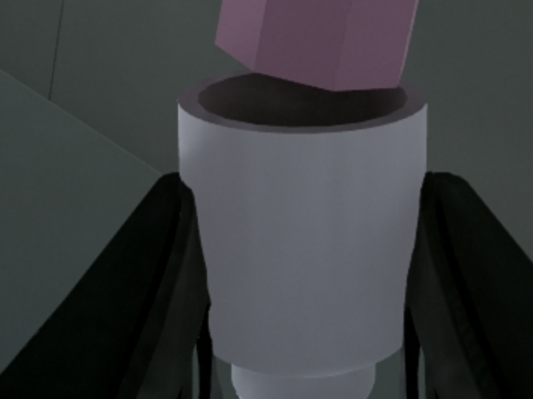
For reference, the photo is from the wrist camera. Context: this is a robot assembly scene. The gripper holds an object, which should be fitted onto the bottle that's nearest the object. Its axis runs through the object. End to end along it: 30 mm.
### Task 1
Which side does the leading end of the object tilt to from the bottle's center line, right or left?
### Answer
Left
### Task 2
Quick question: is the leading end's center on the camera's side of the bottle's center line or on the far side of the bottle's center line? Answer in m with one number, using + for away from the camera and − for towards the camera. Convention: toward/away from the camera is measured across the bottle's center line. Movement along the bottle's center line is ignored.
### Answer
0.000
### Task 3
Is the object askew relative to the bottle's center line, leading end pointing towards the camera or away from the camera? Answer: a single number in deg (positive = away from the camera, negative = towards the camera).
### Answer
3
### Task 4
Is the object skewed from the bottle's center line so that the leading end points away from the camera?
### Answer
Yes
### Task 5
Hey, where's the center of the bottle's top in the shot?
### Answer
(312, 55)
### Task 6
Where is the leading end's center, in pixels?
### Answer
(302, 95)
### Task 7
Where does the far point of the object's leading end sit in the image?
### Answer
(309, 65)
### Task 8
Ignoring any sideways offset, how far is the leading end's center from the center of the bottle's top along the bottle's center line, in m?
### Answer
0.004 m
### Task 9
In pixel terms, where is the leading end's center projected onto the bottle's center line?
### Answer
(304, 94)
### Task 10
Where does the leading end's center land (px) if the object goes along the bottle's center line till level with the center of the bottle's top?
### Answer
(310, 56)
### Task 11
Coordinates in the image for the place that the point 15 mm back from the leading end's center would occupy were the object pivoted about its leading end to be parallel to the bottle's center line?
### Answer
(275, 238)
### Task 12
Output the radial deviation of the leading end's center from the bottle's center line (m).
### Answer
0.000
